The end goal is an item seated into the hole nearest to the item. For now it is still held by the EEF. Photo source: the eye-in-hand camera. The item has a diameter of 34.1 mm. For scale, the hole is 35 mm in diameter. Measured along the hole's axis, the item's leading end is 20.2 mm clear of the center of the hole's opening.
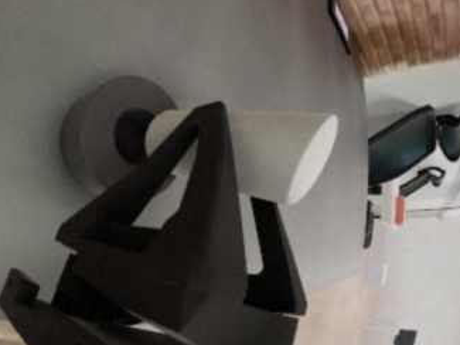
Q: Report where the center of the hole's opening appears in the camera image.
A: (139, 136)
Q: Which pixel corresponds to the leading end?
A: (170, 141)
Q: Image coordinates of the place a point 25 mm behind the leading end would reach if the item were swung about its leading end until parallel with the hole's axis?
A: (203, 136)
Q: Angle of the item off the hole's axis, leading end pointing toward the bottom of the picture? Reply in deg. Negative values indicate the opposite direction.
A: -10
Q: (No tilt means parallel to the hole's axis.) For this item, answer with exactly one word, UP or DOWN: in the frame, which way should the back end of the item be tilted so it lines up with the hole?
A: UP
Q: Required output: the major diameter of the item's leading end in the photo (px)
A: 62
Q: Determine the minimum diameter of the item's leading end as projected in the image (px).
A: 49
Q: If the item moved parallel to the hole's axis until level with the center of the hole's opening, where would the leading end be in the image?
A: (149, 144)
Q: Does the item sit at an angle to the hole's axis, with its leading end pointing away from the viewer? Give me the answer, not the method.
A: Yes
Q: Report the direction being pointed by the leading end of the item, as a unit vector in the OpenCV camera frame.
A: [-0.67, -0.06, 0.74]
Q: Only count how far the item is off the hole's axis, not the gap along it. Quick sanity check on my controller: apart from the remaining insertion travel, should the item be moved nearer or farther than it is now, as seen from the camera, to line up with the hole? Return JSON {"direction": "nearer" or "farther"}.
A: {"direction": "nearer"}
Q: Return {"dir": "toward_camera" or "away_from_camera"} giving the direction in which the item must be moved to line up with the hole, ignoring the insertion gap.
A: {"dir": "toward_camera"}
